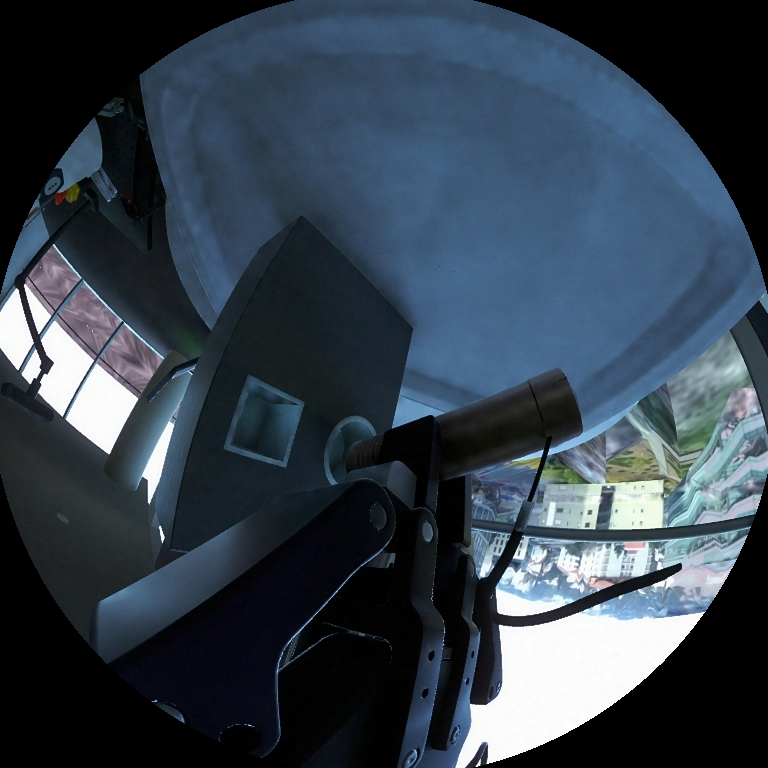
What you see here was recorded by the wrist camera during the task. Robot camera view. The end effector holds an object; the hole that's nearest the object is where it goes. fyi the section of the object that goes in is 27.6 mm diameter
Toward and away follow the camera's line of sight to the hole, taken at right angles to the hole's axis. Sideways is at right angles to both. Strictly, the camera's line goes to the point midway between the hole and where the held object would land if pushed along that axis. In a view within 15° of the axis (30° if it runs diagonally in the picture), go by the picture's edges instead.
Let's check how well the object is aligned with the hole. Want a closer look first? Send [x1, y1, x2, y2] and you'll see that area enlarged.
[290, 340, 580, 630]
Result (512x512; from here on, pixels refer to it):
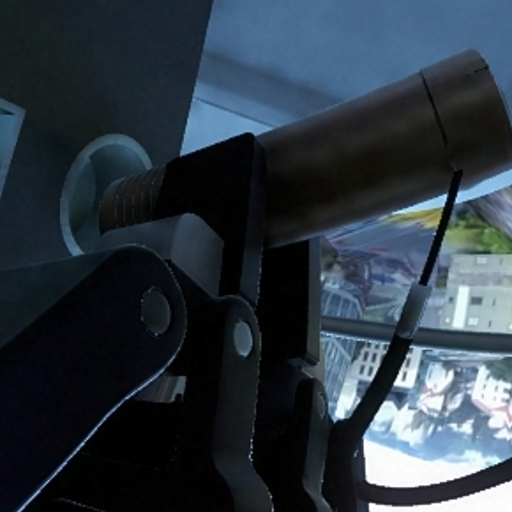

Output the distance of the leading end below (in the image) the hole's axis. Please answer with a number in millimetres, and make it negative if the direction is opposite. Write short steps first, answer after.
Leading end at (133, 230), hole at (113, 203)
Gap along the axis ≈ 5.3 mm
Pushed straight in, it lands at (118, 226)
Its miss has a component of 22.0 px toward the bottom of the picture
Scale that way ≈ 3.72 px/mm
Offset = 22.0 / 3.72 = 5.9 mm
So: 5.9

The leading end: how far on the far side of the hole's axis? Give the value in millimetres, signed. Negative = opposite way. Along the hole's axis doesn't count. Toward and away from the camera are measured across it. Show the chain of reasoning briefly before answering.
Leading end at (133, 230), hole at (113, 203)
Gap along the axis ≈ 5.3 mm
Pushed straight in, it lands at (118, 226)
Its miss has a component of 9.9 px to the far side
Scale that way ≈ 2.51 px/mm
Offset = 9.9 / 2.51 = 3.9 mm
So: 3.9
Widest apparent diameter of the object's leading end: 104 px
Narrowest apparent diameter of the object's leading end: 64 px
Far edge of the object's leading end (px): (164, 235)
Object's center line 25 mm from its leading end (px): (215, 207)
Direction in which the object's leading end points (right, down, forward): [-0.81, 0.38, 0.46]
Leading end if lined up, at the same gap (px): (128, 206)
